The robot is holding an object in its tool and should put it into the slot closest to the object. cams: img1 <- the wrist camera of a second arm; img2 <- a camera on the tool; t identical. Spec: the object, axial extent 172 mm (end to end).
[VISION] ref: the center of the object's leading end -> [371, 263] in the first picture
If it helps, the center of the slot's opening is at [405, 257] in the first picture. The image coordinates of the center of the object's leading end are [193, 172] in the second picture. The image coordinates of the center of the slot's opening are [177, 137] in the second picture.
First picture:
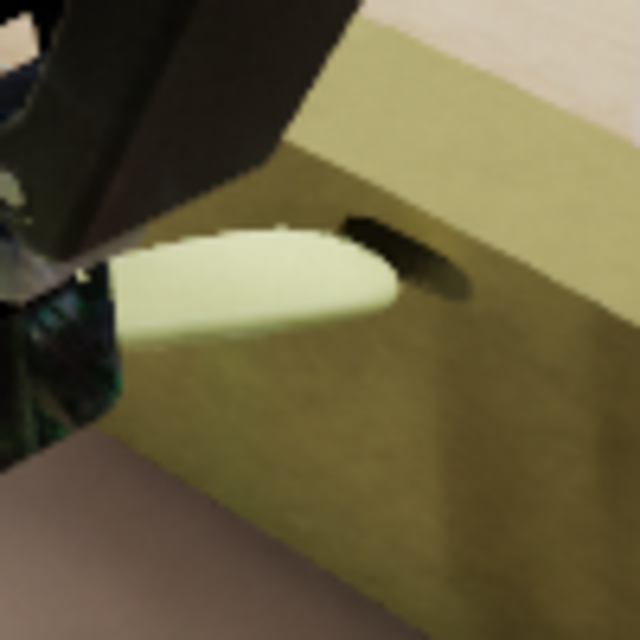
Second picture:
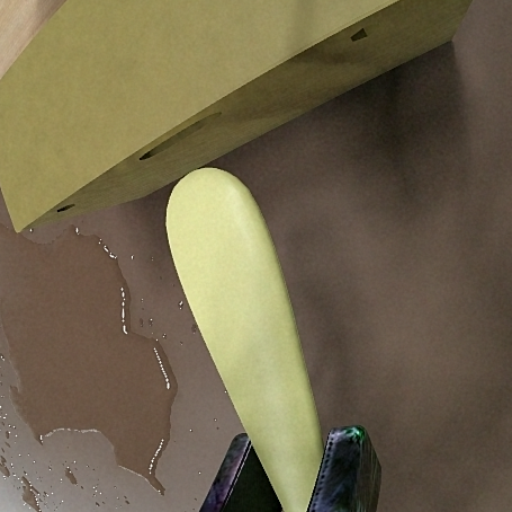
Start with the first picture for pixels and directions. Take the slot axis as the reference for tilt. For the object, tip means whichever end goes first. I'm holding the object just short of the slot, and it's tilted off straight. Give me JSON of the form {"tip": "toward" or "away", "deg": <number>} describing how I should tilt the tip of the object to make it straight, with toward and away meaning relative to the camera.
{"tip": "toward", "deg": 6}
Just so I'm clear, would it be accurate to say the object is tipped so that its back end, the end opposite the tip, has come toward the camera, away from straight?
Yes
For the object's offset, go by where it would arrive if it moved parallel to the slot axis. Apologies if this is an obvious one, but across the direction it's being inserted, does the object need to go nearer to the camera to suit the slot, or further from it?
further
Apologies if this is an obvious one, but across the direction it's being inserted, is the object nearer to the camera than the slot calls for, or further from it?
nearer
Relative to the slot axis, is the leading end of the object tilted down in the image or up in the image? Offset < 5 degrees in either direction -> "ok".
Down
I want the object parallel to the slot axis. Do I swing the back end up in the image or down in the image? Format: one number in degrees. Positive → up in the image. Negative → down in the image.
-8
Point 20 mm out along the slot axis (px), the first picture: [302, 295]
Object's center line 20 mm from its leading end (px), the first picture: [268, 279]
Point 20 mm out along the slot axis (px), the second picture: [214, 221]
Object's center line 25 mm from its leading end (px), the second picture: [231, 287]
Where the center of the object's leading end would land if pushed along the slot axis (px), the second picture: [176, 135]
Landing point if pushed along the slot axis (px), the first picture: [415, 247]
